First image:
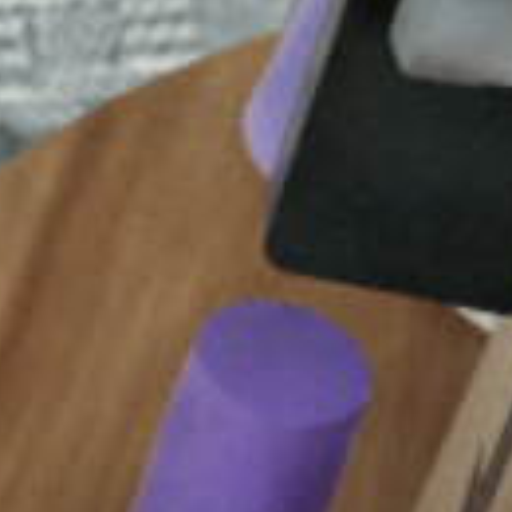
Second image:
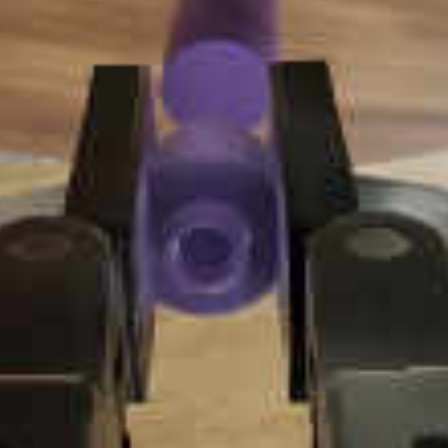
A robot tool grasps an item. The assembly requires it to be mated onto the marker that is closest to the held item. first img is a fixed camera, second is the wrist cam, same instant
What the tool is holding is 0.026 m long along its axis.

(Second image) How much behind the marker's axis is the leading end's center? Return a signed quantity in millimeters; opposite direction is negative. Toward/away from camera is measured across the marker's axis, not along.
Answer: +2.4

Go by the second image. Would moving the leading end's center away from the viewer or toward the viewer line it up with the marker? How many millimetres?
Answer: Toward, 2.4 mm

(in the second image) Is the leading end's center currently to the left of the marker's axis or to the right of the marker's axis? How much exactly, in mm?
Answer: Left, 0.1 mm

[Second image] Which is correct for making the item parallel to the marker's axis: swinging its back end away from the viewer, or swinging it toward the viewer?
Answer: Away
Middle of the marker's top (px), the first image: (284, 360)
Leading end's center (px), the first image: (328, 161)
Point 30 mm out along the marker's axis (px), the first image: (391, 81)
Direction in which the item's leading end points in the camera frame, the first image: [-0.36, 0.61, 0.70]
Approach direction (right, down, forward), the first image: [-0.17, 0.68, 0.71]
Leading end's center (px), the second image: (212, 180)
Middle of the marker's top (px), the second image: (217, 91)
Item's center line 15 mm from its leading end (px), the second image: (210, 219)
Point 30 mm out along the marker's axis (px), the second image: (211, 198)
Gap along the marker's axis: 21.2 mm
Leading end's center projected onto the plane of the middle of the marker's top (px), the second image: (216, 107)
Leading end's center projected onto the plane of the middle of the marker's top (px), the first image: (257, 352)

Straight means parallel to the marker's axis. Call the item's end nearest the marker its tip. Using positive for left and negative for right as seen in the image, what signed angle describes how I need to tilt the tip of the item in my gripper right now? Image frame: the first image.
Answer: -11°

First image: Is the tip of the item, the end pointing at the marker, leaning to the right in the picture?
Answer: No
